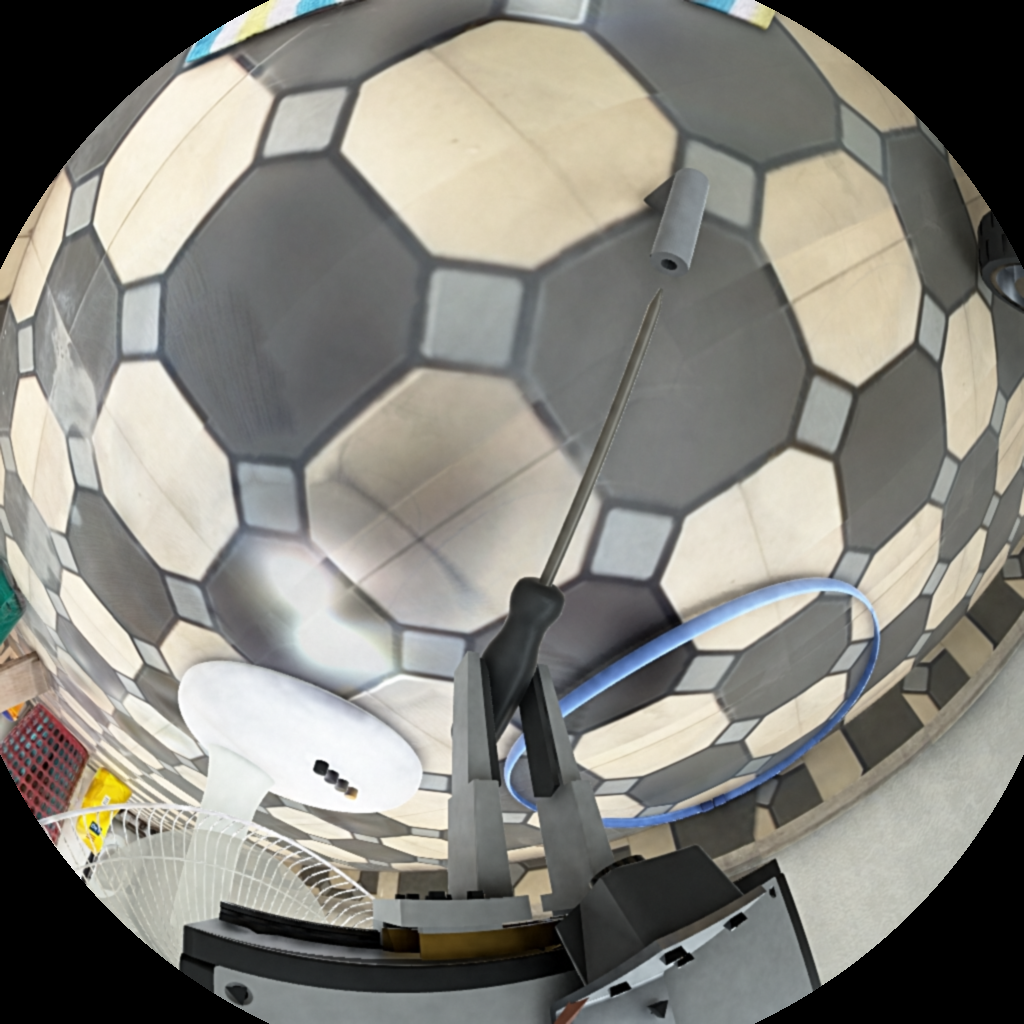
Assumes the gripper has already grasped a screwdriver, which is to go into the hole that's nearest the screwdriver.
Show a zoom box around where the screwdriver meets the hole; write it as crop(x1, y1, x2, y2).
crop(610, 250, 740, 380)
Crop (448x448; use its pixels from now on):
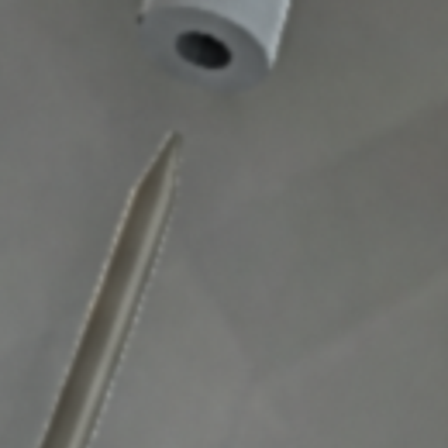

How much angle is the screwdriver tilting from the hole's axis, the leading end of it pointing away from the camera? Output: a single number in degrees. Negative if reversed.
-2

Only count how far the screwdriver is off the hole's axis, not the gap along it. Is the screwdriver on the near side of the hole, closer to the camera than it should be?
No

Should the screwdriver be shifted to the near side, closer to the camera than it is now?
Yes

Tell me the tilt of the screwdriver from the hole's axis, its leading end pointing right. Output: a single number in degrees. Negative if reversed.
1
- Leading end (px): (175,136)
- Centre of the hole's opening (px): (202,50)
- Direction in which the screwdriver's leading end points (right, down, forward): [0.37, -0.92, -0.12]
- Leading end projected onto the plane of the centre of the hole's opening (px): (193,77)
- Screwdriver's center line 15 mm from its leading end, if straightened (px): (137,258)
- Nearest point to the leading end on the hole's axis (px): (185,109)
